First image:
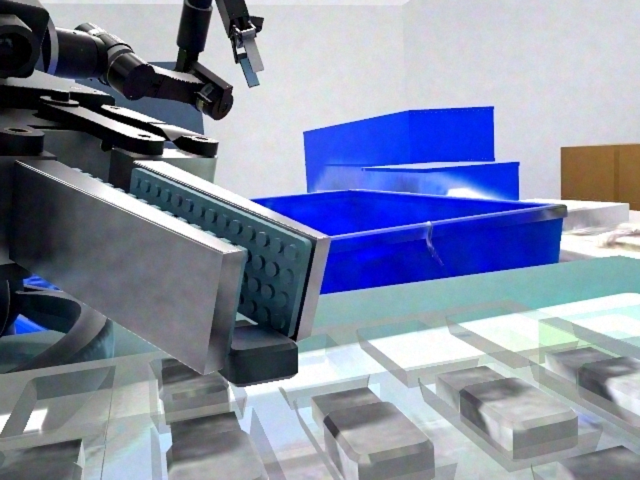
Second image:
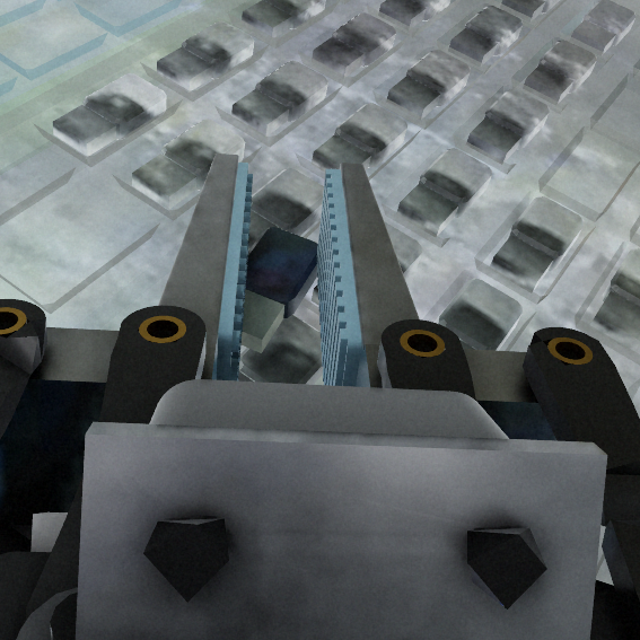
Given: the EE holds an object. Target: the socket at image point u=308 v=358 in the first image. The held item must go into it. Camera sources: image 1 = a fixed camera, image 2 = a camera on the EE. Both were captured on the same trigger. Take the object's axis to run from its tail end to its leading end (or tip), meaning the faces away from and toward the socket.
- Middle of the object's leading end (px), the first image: [243, 363]
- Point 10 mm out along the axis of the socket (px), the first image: [306, 318]
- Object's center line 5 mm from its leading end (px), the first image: [242, 340]
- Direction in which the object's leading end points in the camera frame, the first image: [0.01, 0.99, 0.11]
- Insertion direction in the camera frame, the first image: [0.06, 0.99, 0.14]
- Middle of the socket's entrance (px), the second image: [167, 303]
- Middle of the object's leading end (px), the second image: [266, 298]
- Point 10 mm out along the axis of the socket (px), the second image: [168, 272]
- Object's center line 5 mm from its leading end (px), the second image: [267, 282]
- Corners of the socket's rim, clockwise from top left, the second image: [73, 327], [186, 238], [253, 281], [144, 379]
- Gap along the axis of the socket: 6 mm
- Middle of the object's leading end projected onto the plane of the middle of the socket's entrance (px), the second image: [264, 314]
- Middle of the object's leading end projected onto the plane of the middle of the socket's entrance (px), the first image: [245, 388]

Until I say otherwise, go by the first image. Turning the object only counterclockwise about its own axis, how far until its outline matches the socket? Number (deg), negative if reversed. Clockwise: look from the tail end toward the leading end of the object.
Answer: -11

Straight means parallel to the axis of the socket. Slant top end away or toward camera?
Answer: toward

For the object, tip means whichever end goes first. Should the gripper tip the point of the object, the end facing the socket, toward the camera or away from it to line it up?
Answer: Away from it

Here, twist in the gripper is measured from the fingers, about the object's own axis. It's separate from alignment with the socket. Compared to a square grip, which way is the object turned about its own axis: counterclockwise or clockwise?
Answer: Clockwise

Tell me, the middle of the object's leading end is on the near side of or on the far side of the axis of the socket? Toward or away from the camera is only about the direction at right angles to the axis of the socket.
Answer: Near side

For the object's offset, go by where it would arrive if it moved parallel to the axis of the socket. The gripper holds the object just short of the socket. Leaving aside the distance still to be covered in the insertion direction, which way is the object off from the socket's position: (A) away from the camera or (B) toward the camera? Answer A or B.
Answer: B

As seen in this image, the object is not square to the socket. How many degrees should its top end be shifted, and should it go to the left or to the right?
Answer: 3 degrees, to the left

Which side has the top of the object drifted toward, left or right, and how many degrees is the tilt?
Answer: Right, 3°

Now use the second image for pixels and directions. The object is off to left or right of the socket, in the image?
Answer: Right

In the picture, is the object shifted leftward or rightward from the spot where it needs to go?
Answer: It's shifted rightward.

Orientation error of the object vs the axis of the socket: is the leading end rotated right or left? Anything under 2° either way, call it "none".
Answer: Right

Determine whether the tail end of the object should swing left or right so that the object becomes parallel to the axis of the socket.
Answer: Right
